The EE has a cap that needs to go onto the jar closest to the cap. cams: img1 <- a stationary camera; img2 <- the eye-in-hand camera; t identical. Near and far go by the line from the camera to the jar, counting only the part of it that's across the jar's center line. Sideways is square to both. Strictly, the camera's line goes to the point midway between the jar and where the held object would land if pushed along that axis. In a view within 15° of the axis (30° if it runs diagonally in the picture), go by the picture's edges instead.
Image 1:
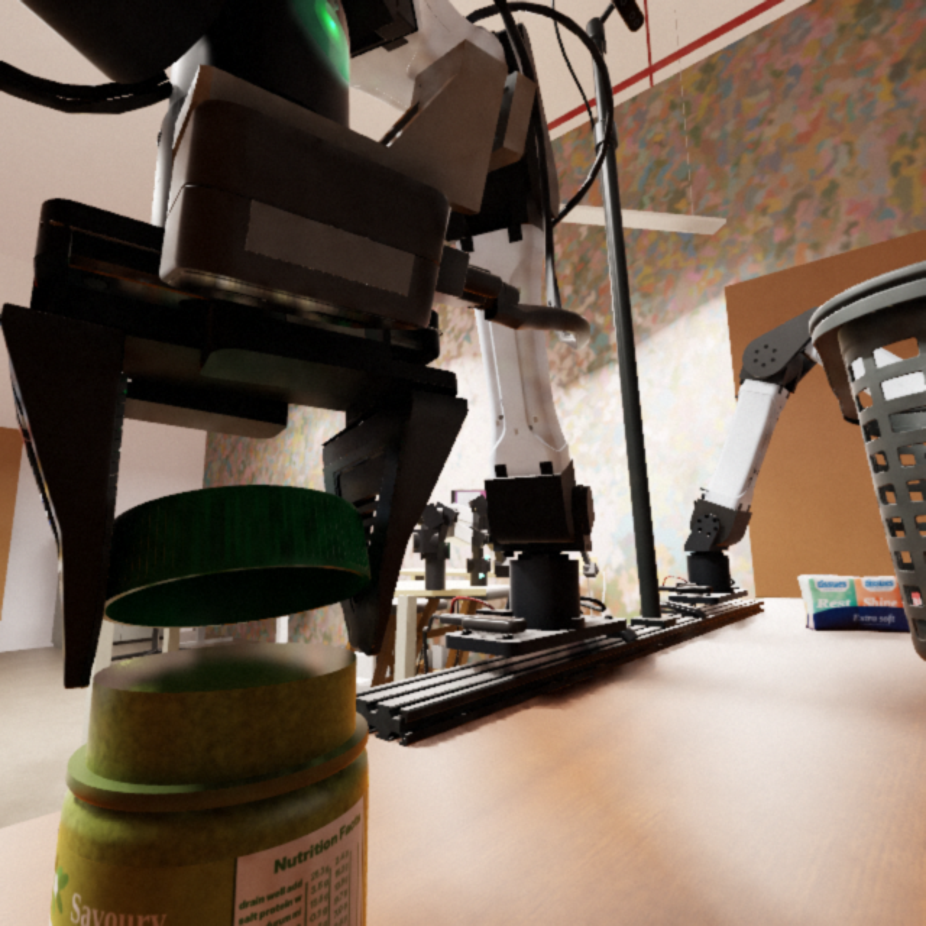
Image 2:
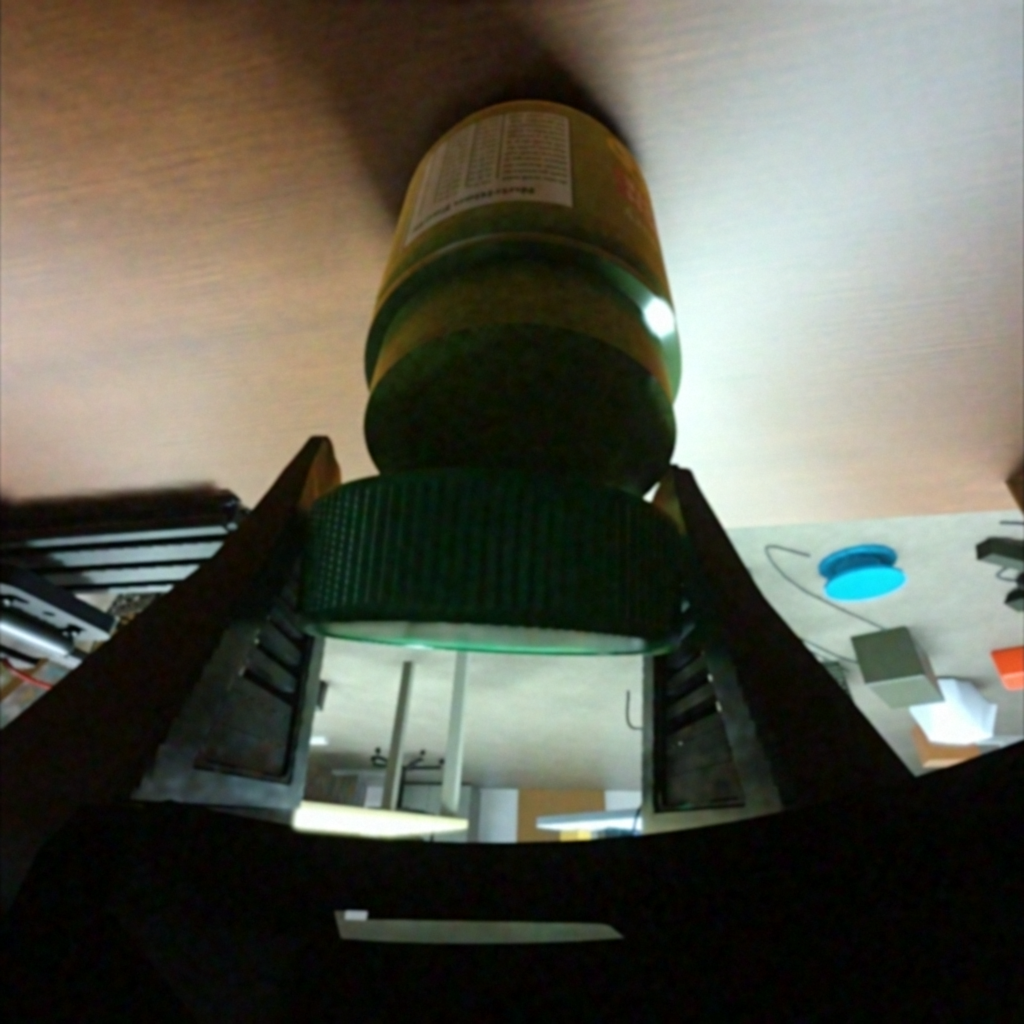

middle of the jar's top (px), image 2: (519, 454)
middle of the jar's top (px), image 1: (235, 661)
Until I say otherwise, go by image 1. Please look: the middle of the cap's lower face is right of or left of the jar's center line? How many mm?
right, 1.7 mm
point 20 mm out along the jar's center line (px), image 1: (240, 580)
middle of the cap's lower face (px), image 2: (495, 534)
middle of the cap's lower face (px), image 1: (245, 600)
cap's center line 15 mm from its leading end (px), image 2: (491, 614)
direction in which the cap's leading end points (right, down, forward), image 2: [0.05, -0.95, 0.30]
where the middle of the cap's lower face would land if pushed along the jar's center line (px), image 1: (242, 656)
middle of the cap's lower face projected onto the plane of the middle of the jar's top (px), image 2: (499, 475)
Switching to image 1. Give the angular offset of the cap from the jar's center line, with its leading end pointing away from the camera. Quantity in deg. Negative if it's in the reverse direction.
-16.2
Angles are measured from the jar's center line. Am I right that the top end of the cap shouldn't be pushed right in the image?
No
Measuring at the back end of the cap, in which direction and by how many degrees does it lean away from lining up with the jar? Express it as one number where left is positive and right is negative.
+4.6°
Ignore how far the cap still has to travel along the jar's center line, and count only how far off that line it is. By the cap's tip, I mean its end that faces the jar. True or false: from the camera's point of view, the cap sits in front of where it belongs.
False
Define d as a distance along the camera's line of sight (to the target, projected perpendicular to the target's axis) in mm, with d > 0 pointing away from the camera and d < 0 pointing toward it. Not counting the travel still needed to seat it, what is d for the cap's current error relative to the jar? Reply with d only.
7.6
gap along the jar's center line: 14.3 mm
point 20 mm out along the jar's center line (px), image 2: (515, 542)
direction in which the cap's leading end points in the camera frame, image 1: [0.19, 0.90, -0.38]
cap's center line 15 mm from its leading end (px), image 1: (243, 546)
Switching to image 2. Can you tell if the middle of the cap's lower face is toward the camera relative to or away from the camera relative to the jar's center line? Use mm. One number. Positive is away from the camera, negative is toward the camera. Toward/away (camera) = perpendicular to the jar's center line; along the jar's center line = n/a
6.9
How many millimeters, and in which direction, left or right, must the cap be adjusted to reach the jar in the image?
3.7 mm, right
